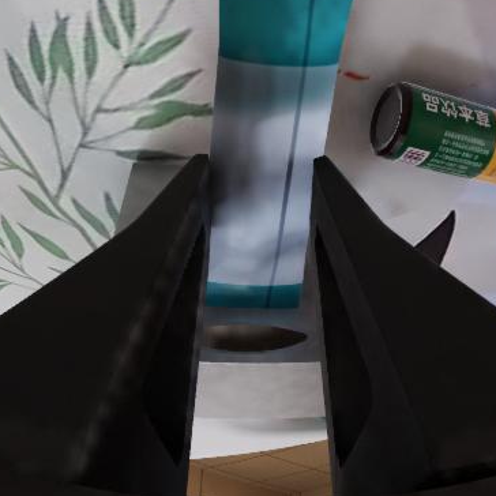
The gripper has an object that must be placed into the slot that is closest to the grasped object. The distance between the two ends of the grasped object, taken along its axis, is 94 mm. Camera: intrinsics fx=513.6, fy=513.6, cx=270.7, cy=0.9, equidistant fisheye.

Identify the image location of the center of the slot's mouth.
[245, 338]
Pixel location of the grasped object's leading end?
[249, 307]
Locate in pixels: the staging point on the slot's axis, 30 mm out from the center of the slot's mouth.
[251, 263]
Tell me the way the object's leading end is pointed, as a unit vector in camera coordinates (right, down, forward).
[-0.10, 0.96, 0.27]
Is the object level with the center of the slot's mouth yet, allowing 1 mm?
Yes
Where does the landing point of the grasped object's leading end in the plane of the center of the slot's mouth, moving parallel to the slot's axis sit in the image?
[248, 308]
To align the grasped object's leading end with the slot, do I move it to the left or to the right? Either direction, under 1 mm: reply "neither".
neither
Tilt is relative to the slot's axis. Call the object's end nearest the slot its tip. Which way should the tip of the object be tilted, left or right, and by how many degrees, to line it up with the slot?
Right, 2 degrees
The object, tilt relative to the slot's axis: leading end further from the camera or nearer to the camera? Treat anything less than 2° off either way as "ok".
Nearer
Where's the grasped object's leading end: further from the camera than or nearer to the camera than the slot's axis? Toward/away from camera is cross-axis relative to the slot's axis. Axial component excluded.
Further
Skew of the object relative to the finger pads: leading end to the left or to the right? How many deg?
5° left
